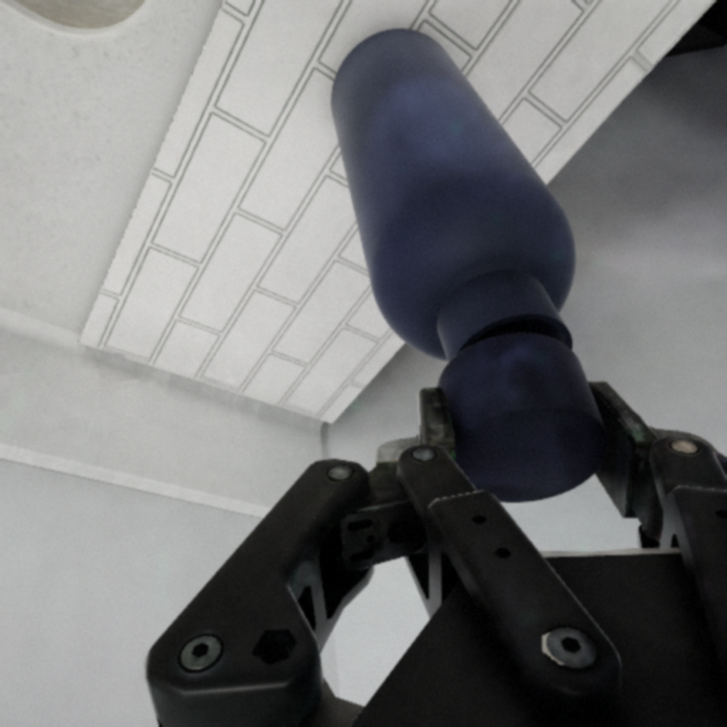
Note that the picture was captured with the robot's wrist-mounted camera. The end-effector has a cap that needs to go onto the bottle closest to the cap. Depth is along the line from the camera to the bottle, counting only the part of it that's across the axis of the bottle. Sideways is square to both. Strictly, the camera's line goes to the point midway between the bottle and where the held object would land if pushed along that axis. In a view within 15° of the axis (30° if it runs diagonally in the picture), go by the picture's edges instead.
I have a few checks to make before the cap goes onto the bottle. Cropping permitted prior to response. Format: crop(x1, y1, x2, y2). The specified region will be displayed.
crop(350, 250, 610, 510)
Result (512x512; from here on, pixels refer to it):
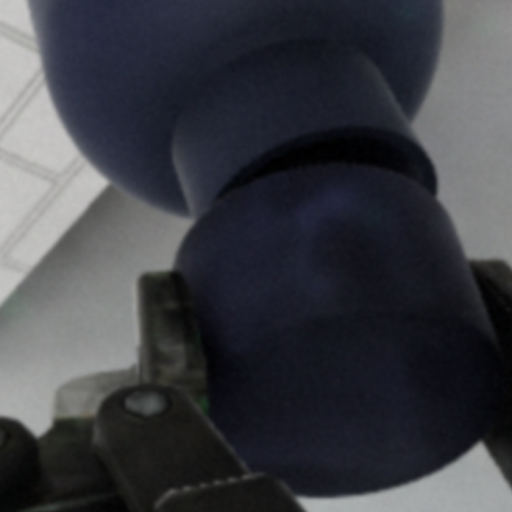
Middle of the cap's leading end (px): (311, 266)
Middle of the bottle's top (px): (319, 219)
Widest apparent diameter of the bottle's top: 246 px
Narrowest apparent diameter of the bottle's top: 156 px
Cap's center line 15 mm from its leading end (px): (328, 342)
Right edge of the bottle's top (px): (436, 171)
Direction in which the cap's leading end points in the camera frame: [0.02, -0.69, 0.72]
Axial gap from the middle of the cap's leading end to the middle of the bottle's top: 5.7 mm
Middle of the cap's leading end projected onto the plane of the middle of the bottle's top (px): (300, 239)
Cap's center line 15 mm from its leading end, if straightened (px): (343, 343)
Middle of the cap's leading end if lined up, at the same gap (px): (331, 246)

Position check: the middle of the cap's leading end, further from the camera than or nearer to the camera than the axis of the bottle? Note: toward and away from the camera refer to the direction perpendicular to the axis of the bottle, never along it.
Further

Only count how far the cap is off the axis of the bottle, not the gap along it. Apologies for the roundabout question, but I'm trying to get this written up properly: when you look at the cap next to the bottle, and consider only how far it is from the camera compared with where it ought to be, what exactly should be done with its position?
Move it closer to the camera

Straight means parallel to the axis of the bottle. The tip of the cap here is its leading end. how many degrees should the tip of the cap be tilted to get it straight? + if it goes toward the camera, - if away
+4°

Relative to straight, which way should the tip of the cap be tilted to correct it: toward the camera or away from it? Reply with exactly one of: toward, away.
toward

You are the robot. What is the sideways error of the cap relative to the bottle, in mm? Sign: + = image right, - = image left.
-3.9 mm

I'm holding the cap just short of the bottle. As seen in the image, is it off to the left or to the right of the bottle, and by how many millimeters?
To the left, 3.9 mm

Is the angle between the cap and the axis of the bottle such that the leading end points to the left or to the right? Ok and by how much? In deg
Right, 7°

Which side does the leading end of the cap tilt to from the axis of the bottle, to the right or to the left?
Right
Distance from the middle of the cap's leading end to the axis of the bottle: 4.7 mm
